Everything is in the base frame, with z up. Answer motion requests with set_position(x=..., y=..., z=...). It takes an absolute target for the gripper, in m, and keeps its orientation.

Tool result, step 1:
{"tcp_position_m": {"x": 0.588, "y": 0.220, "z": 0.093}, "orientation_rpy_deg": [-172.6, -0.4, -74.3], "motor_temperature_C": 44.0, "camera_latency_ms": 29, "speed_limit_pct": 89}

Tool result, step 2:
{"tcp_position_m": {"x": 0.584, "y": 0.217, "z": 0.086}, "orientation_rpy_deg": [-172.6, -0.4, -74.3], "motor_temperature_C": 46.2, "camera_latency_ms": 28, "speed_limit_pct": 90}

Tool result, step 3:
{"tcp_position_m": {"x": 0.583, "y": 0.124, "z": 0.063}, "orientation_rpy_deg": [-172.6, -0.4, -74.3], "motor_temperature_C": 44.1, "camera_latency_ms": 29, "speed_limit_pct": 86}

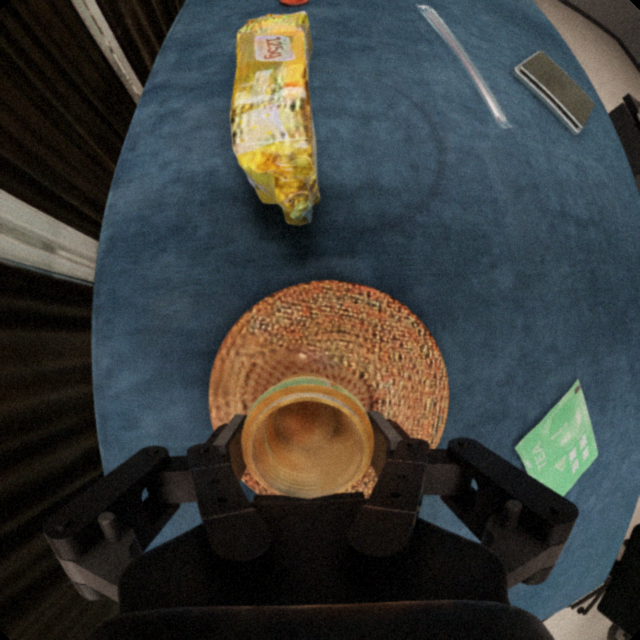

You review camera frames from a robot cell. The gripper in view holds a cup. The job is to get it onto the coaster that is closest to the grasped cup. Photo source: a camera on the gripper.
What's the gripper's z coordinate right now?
0.063
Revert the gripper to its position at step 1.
set_position(x=0.588, y=0.220, z=0.093)
